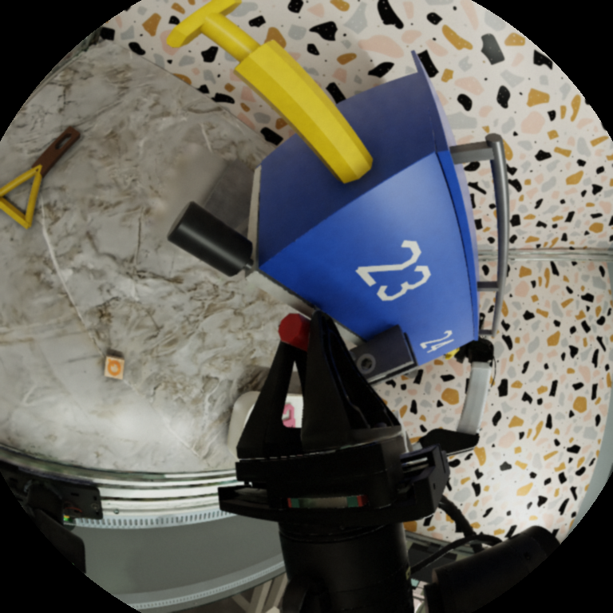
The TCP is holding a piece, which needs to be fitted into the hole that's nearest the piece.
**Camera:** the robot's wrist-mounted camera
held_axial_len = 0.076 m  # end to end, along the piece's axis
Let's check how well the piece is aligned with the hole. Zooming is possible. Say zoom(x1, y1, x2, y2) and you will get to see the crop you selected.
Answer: zoom(300, 290, 400, 390)
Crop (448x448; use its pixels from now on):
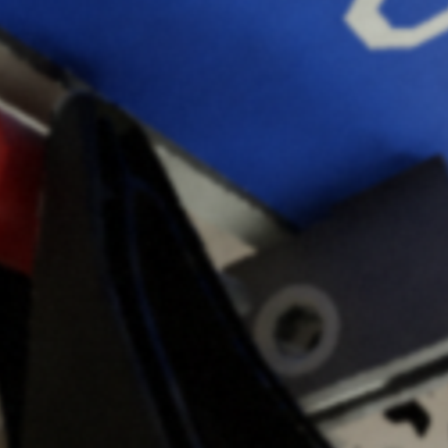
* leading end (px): [243, 306]
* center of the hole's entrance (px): [296, 329]
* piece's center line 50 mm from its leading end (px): [76, 226]
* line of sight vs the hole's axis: 28 deg
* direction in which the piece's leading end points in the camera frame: [0.60, 0.38, 0.70]
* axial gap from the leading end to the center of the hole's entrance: 6 mm
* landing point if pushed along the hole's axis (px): [259, 314]

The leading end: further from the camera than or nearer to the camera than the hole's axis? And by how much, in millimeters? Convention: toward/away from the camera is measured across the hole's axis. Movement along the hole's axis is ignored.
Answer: further, 8 mm

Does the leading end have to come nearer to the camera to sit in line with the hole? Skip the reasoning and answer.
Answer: yes

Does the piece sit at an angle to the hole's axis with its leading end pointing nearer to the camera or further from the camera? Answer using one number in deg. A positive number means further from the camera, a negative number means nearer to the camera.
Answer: 1
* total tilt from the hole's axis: 1 deg
